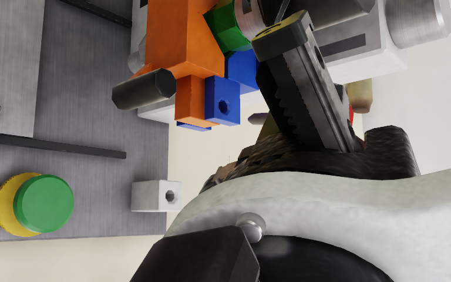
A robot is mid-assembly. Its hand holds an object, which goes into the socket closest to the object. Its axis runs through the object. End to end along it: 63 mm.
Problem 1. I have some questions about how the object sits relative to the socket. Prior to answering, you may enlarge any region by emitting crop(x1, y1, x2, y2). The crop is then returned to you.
crop(200, 80, 300, 180)
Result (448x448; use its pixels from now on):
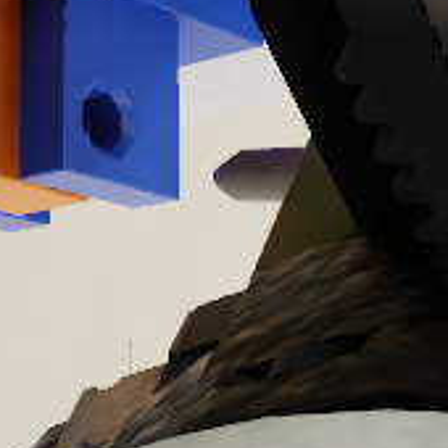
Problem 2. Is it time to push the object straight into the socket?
No. Swing the object's back end 5.3 deg up in the image and 16.4 deg farther from the camera, pivoting on its leading end. Move the object 0.99 cm up in the image and 0.10 cm closer to the camera. Then slide it straight in.
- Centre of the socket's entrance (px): (108, 118)
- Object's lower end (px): (219, 177)
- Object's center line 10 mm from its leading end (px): (272, 175)
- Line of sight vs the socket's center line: 50.2 deg
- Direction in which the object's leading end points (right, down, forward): [-0.56, -0.03, 0.83]
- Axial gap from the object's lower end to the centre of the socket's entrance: 1.41 cm
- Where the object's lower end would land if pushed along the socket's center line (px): (130, 195)
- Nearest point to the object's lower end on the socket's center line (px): (197, 97)
